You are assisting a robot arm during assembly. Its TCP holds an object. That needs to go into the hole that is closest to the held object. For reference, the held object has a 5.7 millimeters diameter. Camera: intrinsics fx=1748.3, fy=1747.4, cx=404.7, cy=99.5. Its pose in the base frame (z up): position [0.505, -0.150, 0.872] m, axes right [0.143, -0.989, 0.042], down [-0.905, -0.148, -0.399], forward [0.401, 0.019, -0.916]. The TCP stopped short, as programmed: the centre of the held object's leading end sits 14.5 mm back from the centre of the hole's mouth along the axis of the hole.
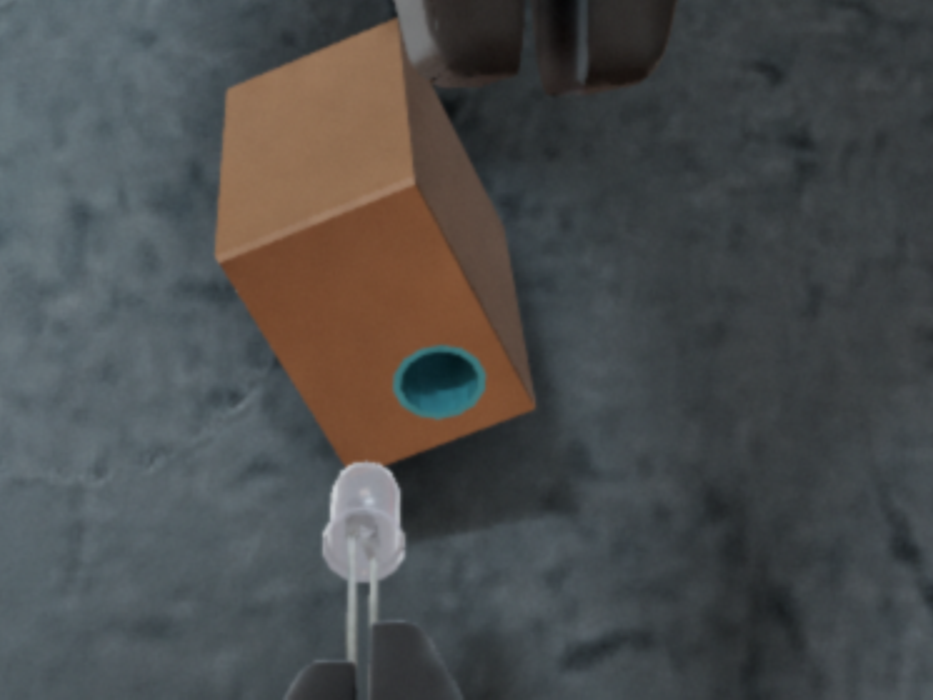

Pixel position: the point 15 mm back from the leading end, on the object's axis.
(360, 609)
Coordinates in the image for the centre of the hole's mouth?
(439, 382)
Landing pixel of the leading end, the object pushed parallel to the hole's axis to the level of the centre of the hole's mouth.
(360, 353)
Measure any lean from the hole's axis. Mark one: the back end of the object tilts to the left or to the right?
left
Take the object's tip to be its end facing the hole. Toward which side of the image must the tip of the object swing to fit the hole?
Left
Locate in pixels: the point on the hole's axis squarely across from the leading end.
(453, 507)
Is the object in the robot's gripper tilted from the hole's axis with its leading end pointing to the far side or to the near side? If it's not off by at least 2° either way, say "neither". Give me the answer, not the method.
Far side
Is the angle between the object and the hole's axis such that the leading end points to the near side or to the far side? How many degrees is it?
8° to the far side
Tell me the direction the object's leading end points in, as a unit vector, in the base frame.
[0.71, 0.07, -0.70]
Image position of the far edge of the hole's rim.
(441, 412)
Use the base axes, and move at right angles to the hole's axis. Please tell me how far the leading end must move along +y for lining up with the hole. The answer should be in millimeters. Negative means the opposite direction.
-6.7
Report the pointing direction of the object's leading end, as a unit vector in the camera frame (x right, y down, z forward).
[0.01, -0.38, 0.93]
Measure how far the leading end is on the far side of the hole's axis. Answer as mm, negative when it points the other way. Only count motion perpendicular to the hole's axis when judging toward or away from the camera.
-3.7
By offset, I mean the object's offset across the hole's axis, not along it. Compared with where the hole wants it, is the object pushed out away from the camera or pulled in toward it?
Pulled in
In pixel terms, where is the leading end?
(366, 477)
